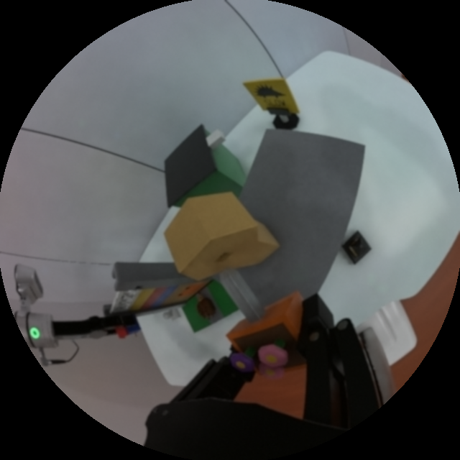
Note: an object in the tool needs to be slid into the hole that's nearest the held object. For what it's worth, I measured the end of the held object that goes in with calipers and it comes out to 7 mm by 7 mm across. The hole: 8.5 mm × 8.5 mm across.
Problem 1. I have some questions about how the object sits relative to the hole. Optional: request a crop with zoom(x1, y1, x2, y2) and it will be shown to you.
zoom(190, 230, 290, 330)
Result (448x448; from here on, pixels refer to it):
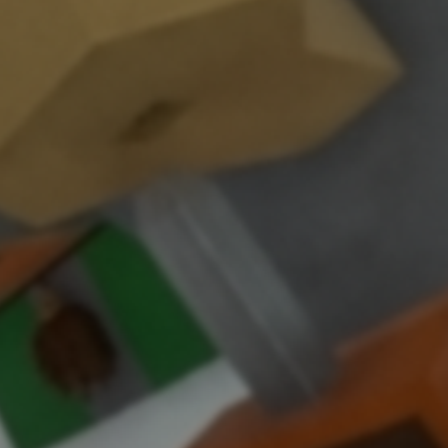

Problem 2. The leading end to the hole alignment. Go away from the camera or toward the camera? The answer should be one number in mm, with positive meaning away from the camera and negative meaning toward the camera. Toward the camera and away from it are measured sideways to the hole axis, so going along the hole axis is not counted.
6.0

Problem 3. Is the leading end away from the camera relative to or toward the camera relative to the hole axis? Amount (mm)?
toward, 6.0 mm

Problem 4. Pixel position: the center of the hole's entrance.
(153, 122)

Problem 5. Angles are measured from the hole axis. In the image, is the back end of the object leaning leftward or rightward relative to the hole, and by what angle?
Rightward, 3.3°

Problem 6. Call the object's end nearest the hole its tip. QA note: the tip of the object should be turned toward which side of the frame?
Right

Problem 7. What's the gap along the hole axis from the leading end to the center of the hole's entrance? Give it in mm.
7.7 mm

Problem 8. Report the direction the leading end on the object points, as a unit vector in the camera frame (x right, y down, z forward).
[-0.56, -0.78, 0.27]

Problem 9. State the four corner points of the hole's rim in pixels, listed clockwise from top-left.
(107, 144), (154, 100), (198, 100), (152, 141)

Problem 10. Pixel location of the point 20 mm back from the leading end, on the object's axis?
(264, 334)

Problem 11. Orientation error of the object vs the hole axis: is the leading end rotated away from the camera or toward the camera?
toward

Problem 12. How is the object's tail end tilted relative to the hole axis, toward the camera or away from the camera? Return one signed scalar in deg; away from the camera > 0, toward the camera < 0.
11.3

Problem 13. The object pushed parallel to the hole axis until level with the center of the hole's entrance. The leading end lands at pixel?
(121, 119)

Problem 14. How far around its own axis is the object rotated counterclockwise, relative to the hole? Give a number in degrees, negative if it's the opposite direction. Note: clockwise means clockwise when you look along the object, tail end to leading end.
6.2

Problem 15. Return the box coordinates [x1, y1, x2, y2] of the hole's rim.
[107, 100, 198, 144]

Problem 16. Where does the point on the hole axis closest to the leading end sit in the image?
(186, 177)

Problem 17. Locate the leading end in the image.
(155, 178)
